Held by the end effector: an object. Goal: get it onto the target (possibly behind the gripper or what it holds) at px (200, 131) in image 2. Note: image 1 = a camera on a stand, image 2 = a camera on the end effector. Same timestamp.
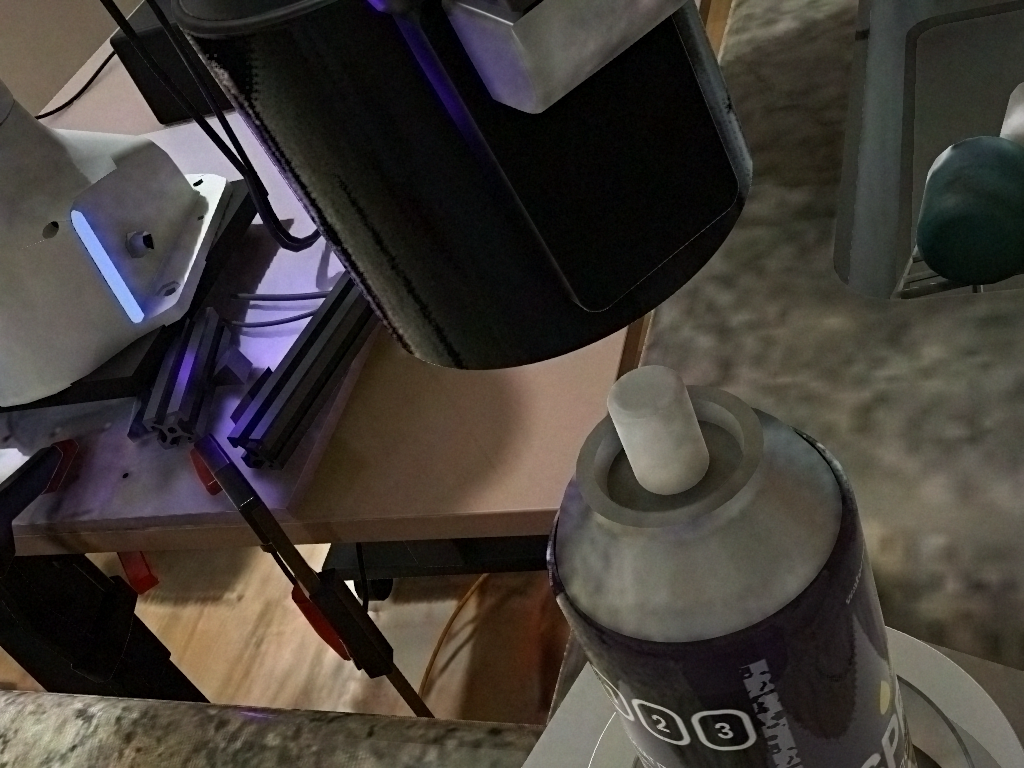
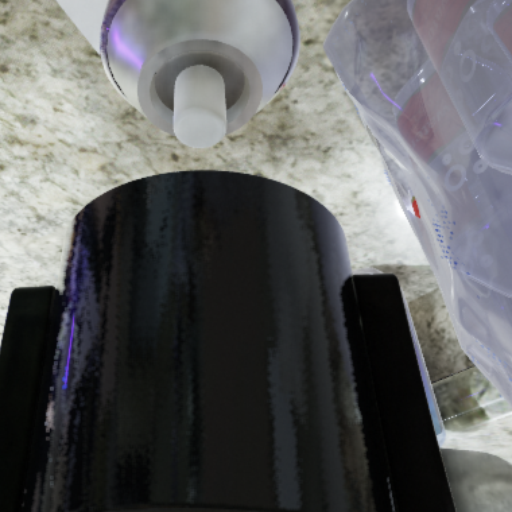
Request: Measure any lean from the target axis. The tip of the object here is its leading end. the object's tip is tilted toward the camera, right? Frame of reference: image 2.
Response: yes
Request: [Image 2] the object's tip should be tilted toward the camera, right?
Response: no
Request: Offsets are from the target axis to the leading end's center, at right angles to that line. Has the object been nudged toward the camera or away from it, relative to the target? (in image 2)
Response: Away from it
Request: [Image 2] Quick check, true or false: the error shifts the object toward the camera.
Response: False
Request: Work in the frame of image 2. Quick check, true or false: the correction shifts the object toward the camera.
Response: True
